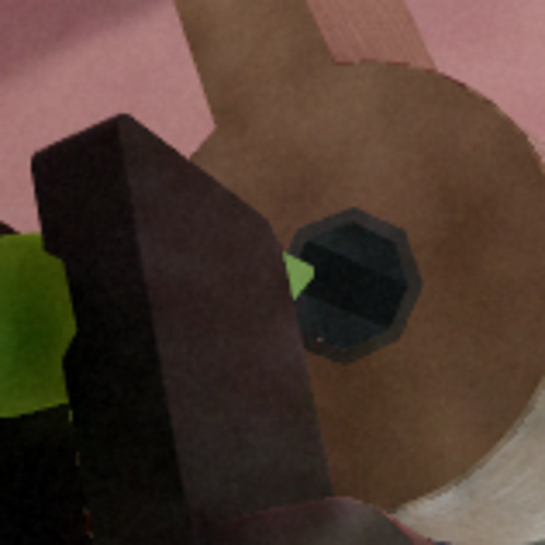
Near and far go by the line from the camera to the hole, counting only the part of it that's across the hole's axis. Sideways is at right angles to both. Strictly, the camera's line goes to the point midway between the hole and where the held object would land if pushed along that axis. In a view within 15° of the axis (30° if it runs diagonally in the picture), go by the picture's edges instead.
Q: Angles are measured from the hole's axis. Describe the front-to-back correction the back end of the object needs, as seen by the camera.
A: Leaning away from the camera
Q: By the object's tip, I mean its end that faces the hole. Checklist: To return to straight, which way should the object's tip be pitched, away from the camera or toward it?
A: The tip should be pitched 10° toward the camera.
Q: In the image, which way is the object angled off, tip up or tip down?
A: Tip up
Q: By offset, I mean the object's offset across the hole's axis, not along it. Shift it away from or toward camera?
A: Away
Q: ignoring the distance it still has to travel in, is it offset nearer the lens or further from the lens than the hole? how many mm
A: nearer the lens, 1.8 mm
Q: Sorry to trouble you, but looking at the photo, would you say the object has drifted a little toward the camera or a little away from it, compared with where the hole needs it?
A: toward
